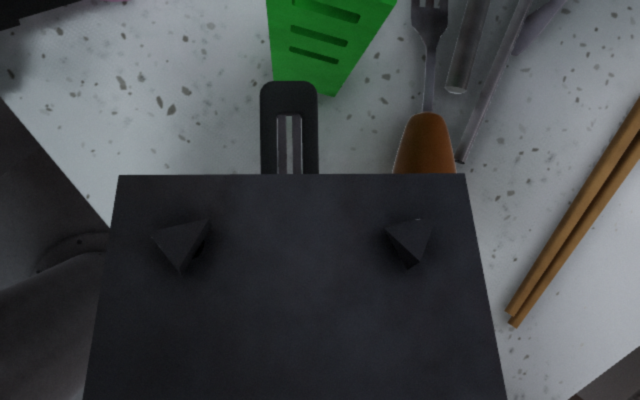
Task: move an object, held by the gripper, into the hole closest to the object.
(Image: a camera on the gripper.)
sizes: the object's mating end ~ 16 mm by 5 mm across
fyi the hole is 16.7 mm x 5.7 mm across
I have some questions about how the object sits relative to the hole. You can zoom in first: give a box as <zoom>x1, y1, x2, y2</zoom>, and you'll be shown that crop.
<zoom>190, 0, 430, 240</zoom>
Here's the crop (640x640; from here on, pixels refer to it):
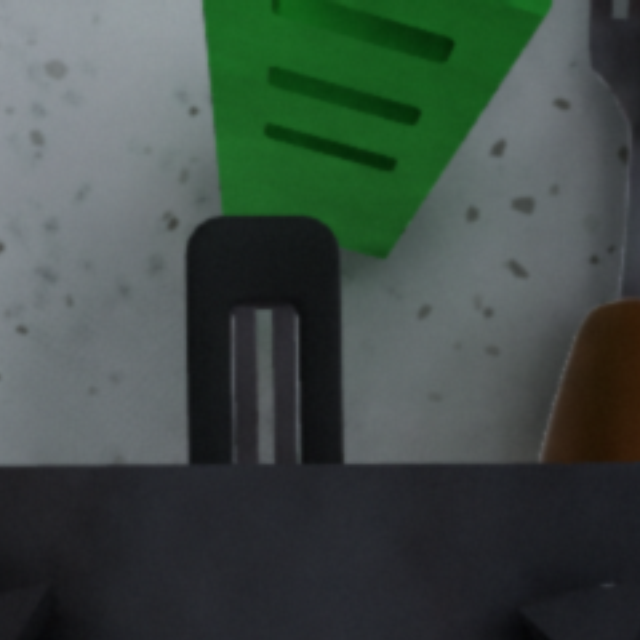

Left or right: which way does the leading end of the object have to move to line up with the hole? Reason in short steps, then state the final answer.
Leading end at (263, 220), hole at (343, 96)
Gap along the axis ≈ 15.4 mm
Pushed straight in, it lands at (297, 74)
Its miss has a component of 50.2 px left
Scale that way ≈ 9.56 px/mm
Offset = 50.2 / 9.56 = 5.3 mm
Answer: Right

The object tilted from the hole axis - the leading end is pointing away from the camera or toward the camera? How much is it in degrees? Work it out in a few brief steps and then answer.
If it were straight, the object would be seen about 77° from end-on
It's seen about 73° from end-on
Its back end leans 77 - 73 = 4° toward the camera, so its leading end points away from the camera
Answer: Away, 4°

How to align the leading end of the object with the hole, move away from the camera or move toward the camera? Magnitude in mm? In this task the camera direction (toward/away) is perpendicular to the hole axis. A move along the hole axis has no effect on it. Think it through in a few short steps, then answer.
Leading end at (263, 220), hole at (343, 96)
Gap along the axis ≈ 15.4 mm
Pushed straight in, it lands at (297, 74)
Its miss has a component of 8.5 px toward the camera
Scale that way ≈ 3.6 px/mm
Offset = 8.5 / 3.6 = 2.4 mm
Answer: Away, 2.4 mm

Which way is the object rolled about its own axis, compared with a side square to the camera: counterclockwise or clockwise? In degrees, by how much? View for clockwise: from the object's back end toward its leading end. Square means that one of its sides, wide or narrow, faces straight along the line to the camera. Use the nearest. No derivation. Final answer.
Counterclockwise, 2°

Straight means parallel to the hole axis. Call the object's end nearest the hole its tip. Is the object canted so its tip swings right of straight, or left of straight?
Left

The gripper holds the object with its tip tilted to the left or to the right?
The tip is tilted to the left.

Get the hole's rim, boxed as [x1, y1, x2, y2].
[267, 64, 423, 127]

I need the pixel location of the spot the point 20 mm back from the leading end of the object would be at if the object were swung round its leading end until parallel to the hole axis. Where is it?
(218, 406)
